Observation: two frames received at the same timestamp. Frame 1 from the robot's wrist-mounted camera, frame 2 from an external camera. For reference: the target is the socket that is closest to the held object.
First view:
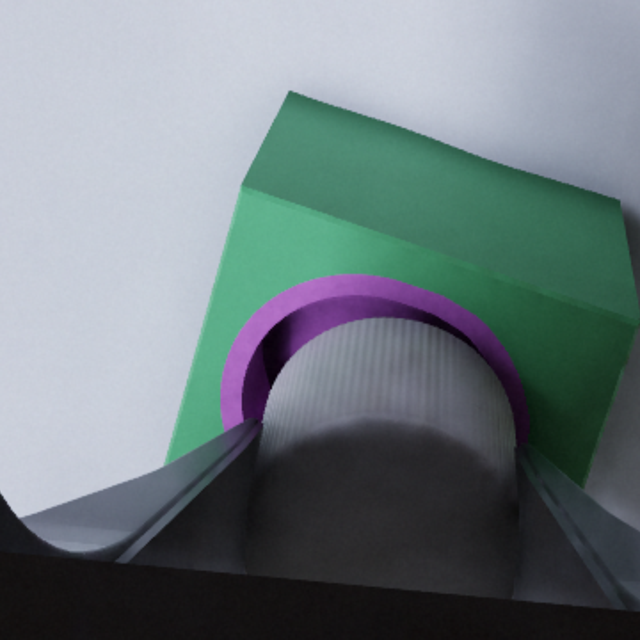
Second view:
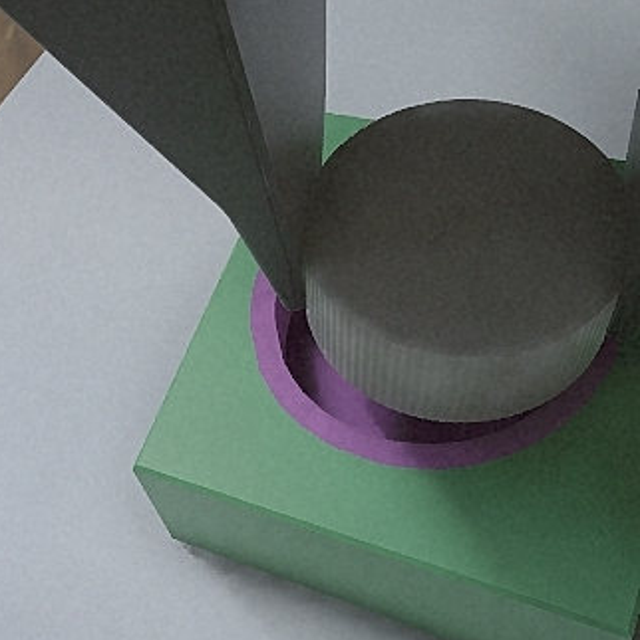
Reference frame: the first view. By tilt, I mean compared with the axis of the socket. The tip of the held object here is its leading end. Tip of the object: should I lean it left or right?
Right.
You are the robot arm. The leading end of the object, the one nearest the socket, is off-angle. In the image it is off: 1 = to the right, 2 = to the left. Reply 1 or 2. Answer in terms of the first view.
2
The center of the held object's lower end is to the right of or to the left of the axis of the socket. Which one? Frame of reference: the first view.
Right
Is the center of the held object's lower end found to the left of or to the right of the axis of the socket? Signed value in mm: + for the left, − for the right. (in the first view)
-3.6
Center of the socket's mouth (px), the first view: (371, 418)
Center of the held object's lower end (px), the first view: (394, 433)
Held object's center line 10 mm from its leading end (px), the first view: (390, 495)
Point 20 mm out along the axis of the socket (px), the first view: (347, 548)
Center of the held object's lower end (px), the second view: (457, 300)
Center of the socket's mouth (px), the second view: (428, 304)
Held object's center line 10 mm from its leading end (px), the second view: (464, 259)
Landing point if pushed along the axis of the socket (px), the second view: (457, 307)
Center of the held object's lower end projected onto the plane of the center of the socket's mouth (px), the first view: (395, 423)
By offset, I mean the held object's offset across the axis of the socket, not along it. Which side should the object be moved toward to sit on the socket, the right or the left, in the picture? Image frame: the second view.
left
